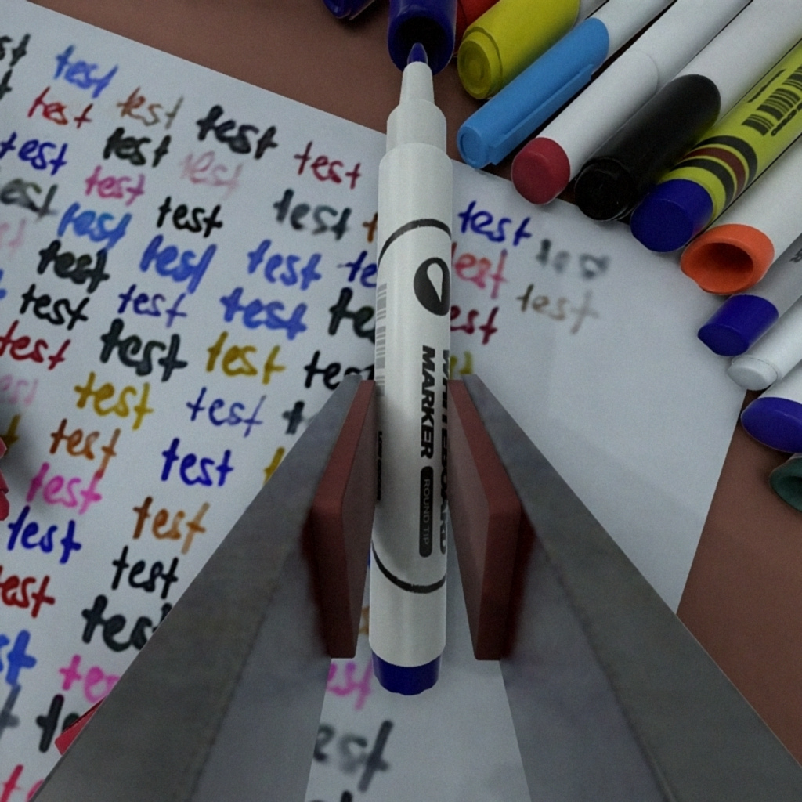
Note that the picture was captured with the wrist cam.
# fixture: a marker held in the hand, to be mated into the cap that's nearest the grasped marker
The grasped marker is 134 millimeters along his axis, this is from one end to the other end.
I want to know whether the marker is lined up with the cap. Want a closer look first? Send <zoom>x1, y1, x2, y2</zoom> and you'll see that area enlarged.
<zoom>300, 0, 560, 260</zoom>
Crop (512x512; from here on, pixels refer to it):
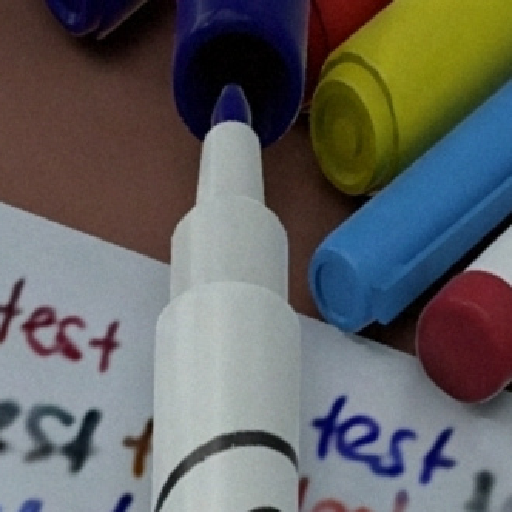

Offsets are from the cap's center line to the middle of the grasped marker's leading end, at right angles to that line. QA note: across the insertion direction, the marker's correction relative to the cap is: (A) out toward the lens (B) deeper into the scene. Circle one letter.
B

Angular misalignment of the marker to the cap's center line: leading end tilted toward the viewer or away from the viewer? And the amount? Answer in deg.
Toward, 1°

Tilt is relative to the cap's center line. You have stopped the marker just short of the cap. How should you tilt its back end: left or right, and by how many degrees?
Left, 3°

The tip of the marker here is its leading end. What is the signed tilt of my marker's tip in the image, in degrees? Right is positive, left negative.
-3°
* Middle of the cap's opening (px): (237, 94)
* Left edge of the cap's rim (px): (181, 88)
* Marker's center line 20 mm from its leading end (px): (228, 269)
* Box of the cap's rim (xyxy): [183, 33, 291, 146]
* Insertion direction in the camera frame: [0.08, -1.00, 0.02]
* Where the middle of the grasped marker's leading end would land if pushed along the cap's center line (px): (238, 3)
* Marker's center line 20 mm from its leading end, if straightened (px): (218, 265)
